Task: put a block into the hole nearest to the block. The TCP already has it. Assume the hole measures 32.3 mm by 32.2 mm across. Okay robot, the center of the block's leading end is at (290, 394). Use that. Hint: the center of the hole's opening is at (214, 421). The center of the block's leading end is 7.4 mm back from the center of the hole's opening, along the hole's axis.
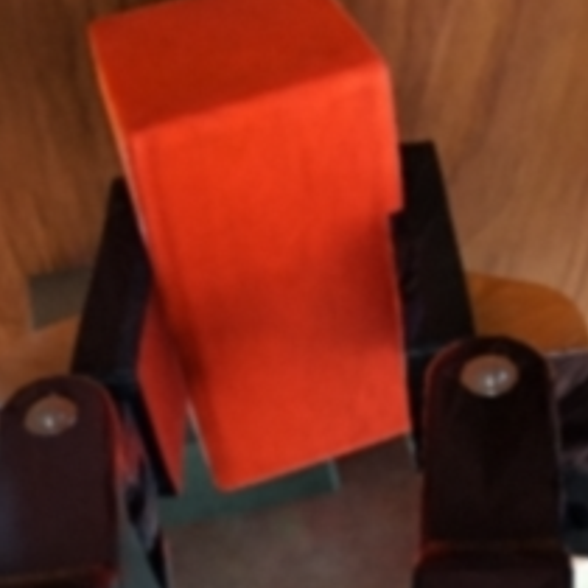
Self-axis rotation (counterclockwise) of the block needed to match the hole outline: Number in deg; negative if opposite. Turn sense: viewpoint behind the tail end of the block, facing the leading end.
-8
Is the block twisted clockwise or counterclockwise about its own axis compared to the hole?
Counterclockwise
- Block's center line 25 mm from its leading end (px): (266, 269)
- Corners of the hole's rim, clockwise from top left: (100, 355), (296, 315), (342, 490), (122, 534)
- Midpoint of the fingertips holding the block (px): (284, 214)
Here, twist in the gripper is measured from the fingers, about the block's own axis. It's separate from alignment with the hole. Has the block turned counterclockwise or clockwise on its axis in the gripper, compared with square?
Counterclockwise
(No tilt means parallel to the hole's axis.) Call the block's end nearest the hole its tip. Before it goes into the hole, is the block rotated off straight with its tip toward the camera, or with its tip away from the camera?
It's rotated with its tip toward the camera.
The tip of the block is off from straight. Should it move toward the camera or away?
away
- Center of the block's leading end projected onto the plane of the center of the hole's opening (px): (295, 417)
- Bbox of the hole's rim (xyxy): [100, 315, 342, 534]
